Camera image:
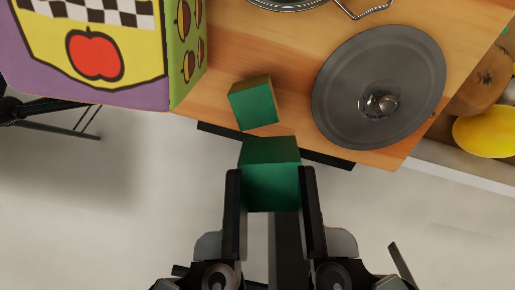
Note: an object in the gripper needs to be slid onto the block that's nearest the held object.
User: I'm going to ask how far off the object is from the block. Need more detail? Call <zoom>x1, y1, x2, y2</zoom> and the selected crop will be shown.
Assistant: <zoom>190, 70, 370, 250</zoom>
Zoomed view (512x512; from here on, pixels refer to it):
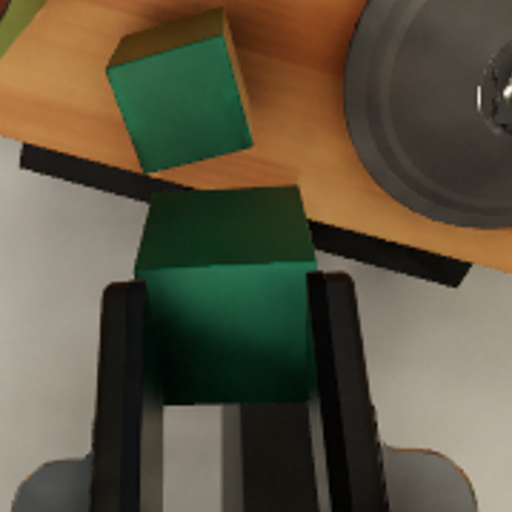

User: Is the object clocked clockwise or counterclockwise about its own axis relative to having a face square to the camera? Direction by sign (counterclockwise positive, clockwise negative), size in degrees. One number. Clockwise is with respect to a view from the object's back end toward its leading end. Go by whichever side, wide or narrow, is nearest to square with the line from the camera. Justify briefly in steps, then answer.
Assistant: Across its leading end, its midline runs from [159, 254] to [300, 247]
Square to the camera, that would run from [159, 250] to [300, 251]
So it's rolled about 3° counterclockwise
Answer: 3

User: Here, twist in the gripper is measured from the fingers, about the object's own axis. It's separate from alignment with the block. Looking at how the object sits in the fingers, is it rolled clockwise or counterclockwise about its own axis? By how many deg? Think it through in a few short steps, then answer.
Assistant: Across its leading end, its midline runs from [159, 254] to [300, 247]
Square in the fingers, that would run from [159, 255] to [300, 247]
So it's rolled about 0°
Answer: 0°

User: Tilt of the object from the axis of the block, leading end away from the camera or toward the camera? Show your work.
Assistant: Leading end at [229, 251]
20 mm back along its center line: [229, 306]
If it were straight, that would be at [230, 312]
The difference has a component of 5.7 px toward the camera
At about 4.37 px/mm, that's 5.7 / 4.37 = 1.3 mm
Its back end leans asin(1.3 / 20) = 4° that way, so its leading end points away from the camera
Answer: away

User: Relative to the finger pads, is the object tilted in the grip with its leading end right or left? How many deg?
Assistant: right, 1°

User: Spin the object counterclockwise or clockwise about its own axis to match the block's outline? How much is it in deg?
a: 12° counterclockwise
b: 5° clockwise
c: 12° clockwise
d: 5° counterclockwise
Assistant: a

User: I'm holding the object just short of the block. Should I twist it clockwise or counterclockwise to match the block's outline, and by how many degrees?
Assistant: Counterclockwise, 12 degrees.

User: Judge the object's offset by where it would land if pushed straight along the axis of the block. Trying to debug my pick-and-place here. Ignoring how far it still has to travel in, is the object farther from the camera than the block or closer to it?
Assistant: Farther
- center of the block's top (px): [180, 109]
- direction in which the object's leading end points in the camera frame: [0.05, -0.45, 0.89]
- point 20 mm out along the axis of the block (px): [175, 143]
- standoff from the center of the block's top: 34.9 mm
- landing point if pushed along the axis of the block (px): [228, 175]
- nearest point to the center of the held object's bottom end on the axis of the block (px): [170, 174]
